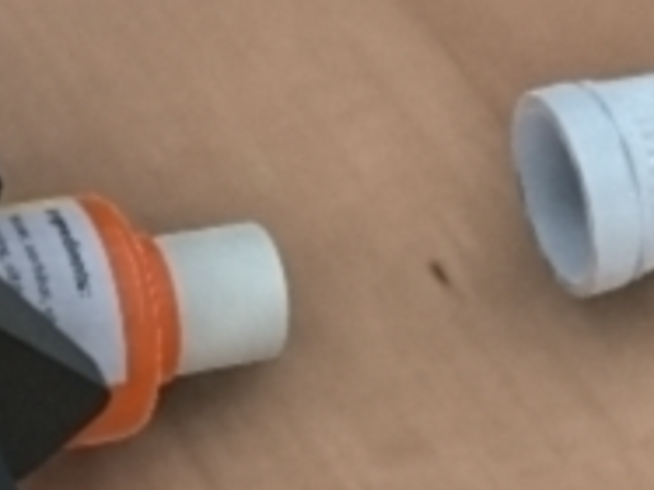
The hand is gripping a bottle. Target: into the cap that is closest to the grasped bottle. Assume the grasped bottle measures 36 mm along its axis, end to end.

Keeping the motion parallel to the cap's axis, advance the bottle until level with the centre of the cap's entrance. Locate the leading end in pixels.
[543, 211]
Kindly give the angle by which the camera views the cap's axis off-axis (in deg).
72
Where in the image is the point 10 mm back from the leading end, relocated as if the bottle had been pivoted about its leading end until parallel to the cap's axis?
[137, 324]
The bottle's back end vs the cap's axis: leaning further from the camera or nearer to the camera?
Nearer
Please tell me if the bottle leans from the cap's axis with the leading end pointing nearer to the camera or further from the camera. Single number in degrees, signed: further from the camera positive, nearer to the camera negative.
+9
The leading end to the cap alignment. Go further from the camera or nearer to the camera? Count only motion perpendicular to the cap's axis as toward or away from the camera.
Nearer
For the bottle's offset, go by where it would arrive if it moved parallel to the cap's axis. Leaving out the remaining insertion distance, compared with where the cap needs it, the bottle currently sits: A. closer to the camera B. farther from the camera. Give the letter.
B
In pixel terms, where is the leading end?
[260, 289]
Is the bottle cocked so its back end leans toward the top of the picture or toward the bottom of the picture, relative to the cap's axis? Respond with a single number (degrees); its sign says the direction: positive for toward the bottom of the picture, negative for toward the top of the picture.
-6
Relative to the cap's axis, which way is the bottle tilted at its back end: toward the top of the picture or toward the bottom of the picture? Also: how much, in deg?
6° up
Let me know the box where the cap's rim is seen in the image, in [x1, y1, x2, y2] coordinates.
[517, 109, 589, 281]
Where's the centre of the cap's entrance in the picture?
[552, 195]
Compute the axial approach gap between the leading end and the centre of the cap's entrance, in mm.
24.2
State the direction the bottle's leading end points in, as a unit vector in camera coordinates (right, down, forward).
[0.85, -0.15, 0.51]
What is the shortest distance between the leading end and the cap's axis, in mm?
3.6
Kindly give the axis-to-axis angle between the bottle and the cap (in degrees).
10
